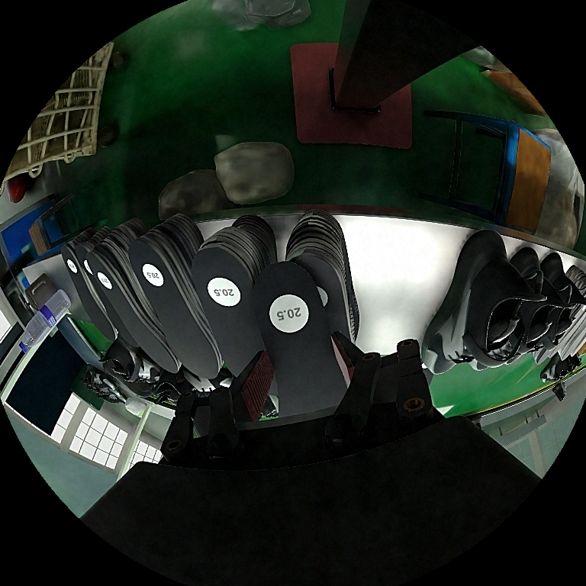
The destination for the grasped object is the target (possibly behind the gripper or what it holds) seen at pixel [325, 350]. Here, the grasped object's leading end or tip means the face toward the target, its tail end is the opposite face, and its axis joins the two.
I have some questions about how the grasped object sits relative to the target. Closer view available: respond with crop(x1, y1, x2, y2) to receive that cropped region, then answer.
crop(110, 160, 460, 510)
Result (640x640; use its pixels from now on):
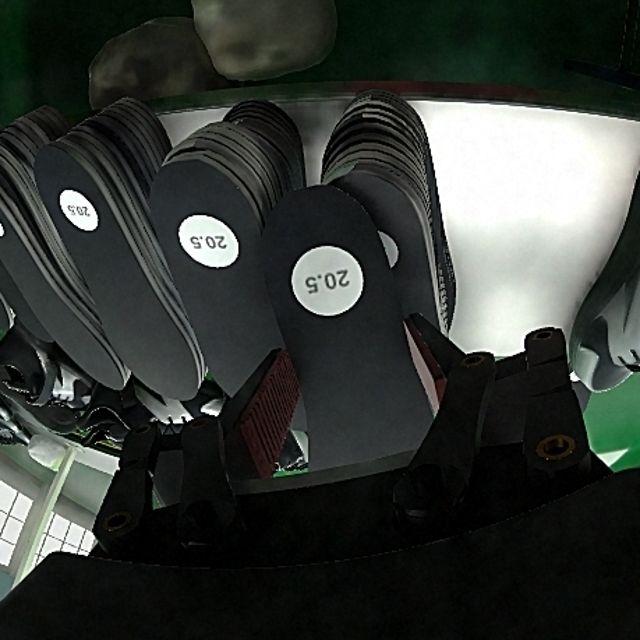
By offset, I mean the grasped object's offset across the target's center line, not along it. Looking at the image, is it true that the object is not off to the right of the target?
Yes
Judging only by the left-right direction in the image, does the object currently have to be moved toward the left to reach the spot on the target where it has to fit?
No
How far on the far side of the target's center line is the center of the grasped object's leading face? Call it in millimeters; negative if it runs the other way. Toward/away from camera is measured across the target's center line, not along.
-7
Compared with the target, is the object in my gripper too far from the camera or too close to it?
It's too close to the camera.
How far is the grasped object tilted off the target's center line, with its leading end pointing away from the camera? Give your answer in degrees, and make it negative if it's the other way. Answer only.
+27
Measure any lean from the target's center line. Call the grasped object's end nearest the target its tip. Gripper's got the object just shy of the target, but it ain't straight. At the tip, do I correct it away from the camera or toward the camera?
Toward
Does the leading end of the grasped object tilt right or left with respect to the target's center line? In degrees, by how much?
left, 7°
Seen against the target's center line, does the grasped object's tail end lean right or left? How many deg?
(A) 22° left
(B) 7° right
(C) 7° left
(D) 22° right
B
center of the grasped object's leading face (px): (369, 416)
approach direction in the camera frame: [0.12, -0.61, 0.79]
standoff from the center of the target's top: 49 mm
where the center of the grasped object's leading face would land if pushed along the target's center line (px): (374, 340)
